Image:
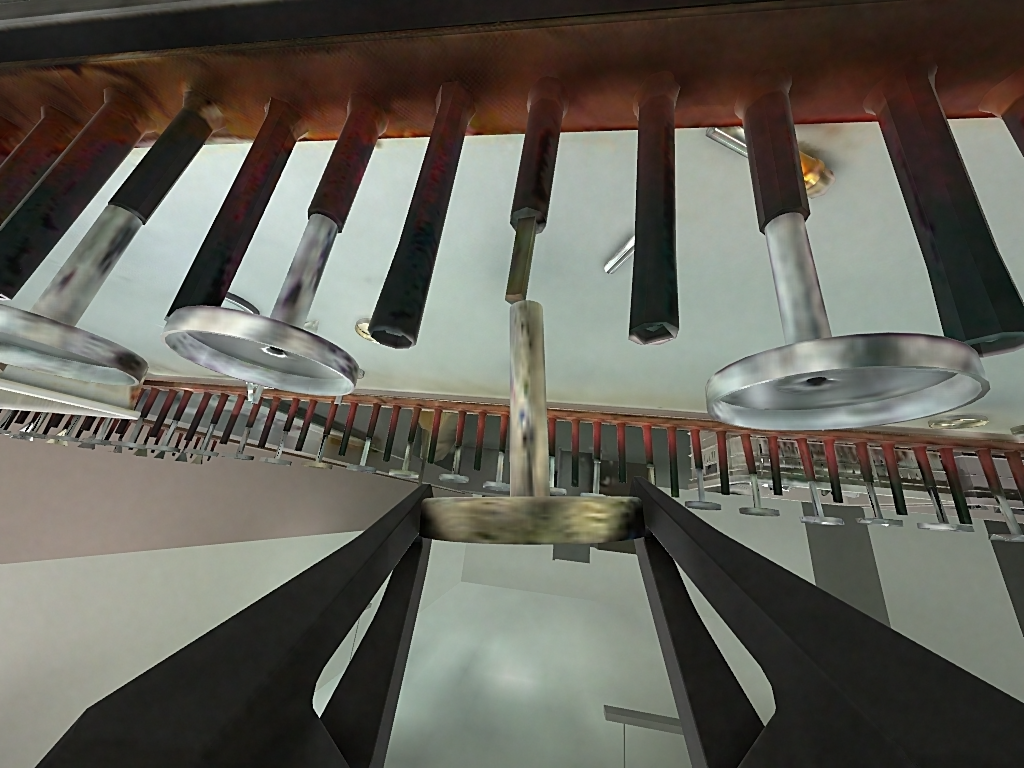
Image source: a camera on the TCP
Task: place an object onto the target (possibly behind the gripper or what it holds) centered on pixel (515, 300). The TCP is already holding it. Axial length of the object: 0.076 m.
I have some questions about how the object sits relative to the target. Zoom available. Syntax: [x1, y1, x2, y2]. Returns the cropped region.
[450, 240, 590, 380]
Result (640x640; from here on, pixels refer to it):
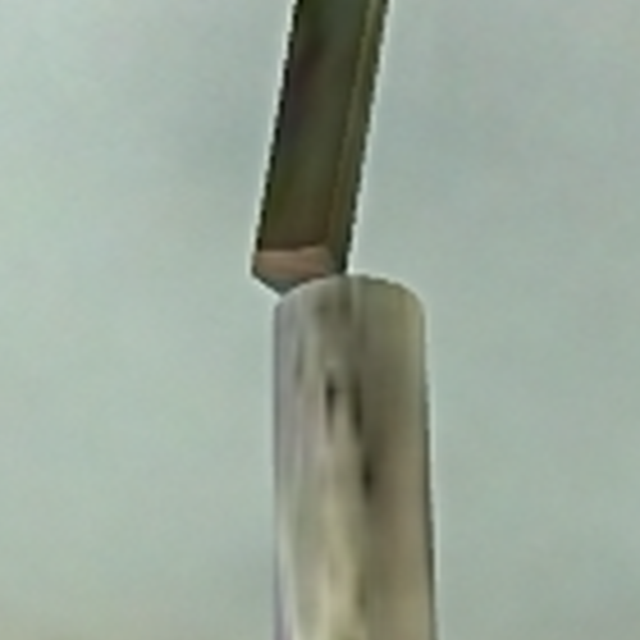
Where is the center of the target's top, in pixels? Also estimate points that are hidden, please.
(298, 278)
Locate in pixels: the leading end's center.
(348, 317)
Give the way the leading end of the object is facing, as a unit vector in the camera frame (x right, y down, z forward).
[0.00, -0.95, 0.33]
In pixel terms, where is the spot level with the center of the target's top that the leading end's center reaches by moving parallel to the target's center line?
(355, 247)
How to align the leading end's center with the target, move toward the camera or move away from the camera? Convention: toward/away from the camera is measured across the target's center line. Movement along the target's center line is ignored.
away
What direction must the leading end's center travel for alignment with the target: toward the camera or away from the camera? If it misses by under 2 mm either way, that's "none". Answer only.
away
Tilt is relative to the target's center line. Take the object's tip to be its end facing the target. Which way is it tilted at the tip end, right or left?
left
